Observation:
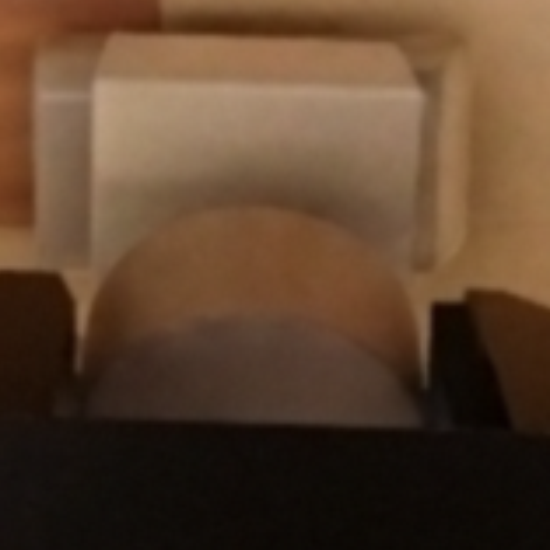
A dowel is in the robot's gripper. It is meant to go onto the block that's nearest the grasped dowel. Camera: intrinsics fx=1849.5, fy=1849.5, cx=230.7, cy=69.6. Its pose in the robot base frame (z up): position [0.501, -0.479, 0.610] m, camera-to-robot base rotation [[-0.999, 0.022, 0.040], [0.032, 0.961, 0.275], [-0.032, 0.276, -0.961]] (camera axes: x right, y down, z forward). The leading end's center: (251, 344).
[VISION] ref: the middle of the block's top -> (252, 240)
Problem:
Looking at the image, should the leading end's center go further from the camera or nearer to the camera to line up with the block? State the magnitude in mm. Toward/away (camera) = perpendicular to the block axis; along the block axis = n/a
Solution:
2.2 mm nearer

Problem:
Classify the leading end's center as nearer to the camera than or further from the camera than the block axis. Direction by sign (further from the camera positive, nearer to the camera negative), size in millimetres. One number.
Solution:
2.2

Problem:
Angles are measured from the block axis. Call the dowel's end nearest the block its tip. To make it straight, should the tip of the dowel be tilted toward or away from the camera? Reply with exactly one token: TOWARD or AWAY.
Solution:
AWAY

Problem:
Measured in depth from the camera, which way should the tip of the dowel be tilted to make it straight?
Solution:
Away from the camera

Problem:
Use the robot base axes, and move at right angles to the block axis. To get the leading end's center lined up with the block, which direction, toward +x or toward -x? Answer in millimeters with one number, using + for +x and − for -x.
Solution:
0.3

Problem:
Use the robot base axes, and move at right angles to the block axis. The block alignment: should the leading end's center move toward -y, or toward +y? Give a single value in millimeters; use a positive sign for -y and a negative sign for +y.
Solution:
2.2

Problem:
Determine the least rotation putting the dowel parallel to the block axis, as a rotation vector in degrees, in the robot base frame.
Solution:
[12, 0, 0]

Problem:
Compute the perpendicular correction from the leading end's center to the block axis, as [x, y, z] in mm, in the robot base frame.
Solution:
[0.3, -2.2, 0.0]

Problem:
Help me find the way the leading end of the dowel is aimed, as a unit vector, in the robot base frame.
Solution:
[0.00, -0.21, -0.98]

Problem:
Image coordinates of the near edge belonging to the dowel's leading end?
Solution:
(260, 203)

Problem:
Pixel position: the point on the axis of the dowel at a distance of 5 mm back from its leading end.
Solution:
(251, 382)

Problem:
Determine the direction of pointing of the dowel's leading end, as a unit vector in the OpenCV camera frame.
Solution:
[0.02, -0.47, 0.88]

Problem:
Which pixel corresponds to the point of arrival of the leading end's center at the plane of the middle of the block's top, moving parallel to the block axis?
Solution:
(256, 263)
